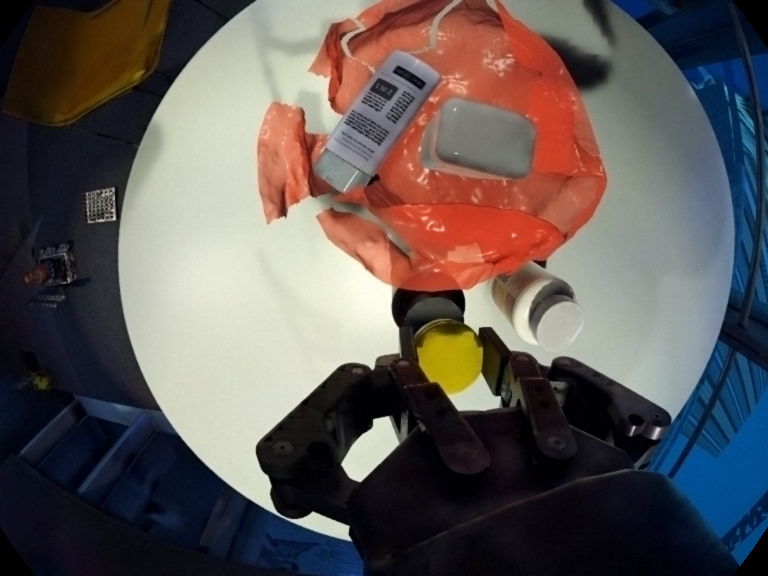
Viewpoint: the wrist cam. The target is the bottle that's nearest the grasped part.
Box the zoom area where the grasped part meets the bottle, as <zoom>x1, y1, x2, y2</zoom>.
<zoom>360, 260, 530, 430</zoom>
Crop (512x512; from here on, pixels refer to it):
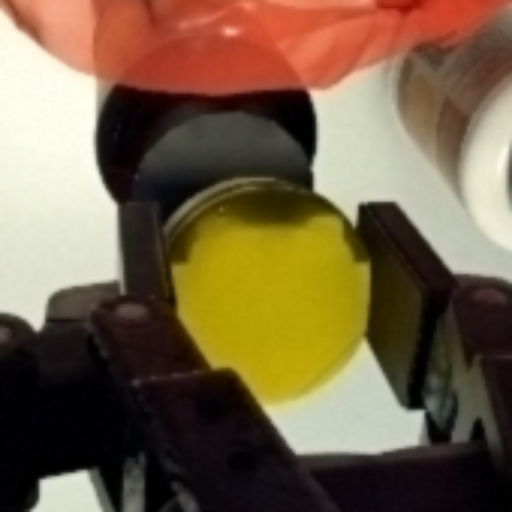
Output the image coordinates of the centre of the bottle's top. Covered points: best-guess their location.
(224, 199)
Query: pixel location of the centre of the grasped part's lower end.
(251, 282)
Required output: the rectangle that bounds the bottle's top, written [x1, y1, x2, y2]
[131, 112, 314, 279]
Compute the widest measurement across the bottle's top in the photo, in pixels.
186 px
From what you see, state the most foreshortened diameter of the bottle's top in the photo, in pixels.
163 px
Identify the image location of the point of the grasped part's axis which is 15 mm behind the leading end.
(268, 301)
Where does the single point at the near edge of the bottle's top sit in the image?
(199, 116)
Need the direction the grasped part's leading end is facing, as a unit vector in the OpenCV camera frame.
[0.00, 0.00, 1.00]
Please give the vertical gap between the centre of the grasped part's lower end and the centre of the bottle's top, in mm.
12.7 mm
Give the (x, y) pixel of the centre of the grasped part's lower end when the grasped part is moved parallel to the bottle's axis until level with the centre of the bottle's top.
(242, 249)
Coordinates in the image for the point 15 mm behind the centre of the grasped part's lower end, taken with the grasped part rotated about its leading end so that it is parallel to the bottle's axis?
(264, 327)
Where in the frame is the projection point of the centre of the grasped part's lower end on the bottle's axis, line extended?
(233, 230)
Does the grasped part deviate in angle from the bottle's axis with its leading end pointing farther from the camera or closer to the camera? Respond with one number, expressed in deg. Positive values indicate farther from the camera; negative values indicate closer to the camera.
+18
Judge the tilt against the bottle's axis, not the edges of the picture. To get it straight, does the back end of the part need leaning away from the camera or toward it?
Away from the camera
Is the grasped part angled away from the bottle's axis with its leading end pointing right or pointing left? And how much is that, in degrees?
left, 7 deg
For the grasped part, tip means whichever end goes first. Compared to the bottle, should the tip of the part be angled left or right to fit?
Right.
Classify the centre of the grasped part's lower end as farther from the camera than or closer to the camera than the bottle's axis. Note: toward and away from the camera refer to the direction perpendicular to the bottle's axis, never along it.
farther
